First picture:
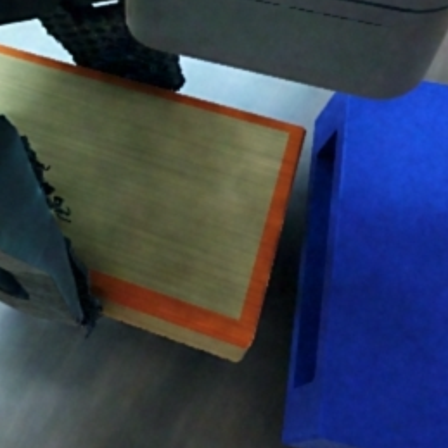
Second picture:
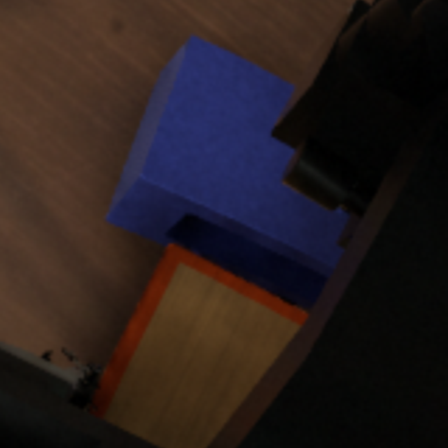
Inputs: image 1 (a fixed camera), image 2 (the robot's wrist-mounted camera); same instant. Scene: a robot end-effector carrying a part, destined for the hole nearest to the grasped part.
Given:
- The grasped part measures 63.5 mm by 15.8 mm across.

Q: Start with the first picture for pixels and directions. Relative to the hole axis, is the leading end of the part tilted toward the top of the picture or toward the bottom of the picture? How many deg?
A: 6° down
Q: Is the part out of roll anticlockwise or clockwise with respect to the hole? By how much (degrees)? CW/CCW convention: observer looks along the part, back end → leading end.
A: 10° anticlockwise
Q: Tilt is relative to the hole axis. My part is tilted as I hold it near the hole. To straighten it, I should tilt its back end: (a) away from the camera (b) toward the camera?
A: b
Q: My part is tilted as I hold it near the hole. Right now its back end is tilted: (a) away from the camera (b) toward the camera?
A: a
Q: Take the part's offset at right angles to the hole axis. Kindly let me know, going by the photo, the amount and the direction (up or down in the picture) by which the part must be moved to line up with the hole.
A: Down, 1.7 mm
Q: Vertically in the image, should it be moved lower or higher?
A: Lower
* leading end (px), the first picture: (275, 239)
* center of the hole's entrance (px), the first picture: (315, 255)
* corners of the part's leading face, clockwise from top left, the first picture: (308, 125), (253, 342), (239, 365), (293, 158)
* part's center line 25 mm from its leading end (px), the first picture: (178, 209)
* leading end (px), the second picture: (281, 310)
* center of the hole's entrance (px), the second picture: (290, 275)
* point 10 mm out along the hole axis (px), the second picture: (281, 311)
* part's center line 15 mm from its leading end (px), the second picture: (257, 363)
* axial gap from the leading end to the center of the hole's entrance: 10.5 mm
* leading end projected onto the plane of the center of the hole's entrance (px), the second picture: (290, 272)
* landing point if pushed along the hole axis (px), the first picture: (318, 249)
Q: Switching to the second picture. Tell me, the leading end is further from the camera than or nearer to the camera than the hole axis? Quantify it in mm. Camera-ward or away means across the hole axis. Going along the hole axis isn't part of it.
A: 2.3 mm nearer
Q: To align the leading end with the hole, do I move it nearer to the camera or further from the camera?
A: further
